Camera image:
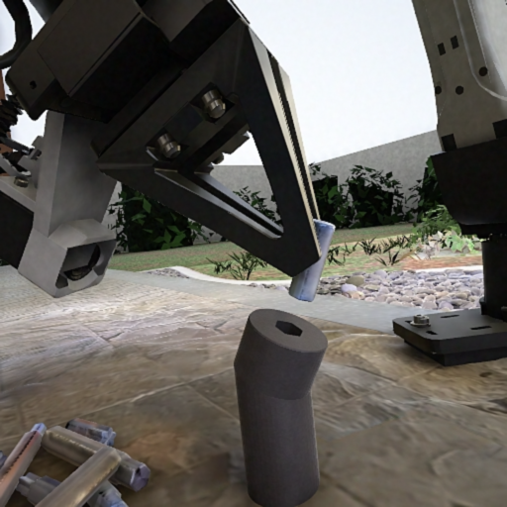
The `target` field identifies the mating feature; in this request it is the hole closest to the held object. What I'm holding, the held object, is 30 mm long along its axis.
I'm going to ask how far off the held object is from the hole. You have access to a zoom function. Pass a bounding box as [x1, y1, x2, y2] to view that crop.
[190, 160, 400, 370]
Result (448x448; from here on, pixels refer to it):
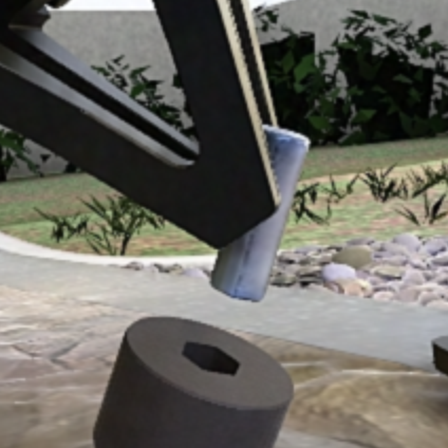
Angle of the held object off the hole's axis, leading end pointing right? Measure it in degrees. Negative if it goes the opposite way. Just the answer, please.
4
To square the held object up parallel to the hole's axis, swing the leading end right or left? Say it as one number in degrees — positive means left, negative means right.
4
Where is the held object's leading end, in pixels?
(237, 291)
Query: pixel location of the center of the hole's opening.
(210, 358)
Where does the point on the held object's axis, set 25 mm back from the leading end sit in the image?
(274, 158)
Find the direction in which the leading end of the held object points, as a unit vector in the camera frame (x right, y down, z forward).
[-0.24, 0.95, 0.21]
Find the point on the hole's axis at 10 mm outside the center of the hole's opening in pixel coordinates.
(227, 309)
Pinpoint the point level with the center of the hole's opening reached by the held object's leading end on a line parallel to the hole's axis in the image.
(212, 359)
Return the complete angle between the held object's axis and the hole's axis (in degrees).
4°
